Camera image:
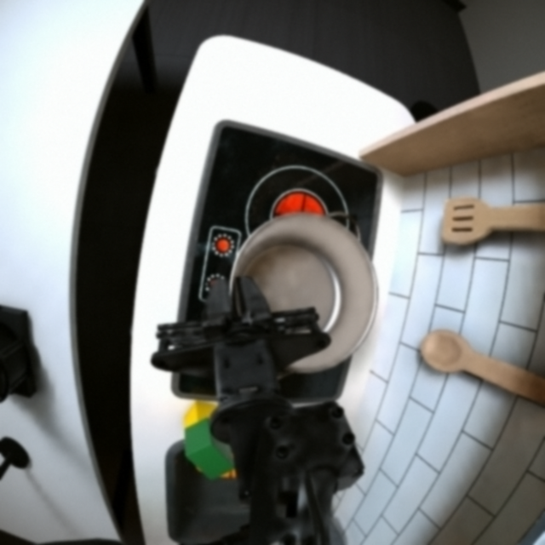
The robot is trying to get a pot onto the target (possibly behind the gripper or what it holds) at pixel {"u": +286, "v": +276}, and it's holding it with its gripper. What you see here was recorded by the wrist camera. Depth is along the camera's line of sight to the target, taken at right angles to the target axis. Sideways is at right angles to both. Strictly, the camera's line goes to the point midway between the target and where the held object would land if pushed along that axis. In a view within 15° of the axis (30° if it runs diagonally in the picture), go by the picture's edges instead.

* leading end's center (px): (288, 294)
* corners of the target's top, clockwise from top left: (222, 125), (378, 174), (335, 397), (178, 392)
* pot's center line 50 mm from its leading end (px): (311, 291)
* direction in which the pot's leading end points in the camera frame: [-0.28, 0.12, 0.95]
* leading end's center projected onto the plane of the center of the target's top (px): (282, 291)
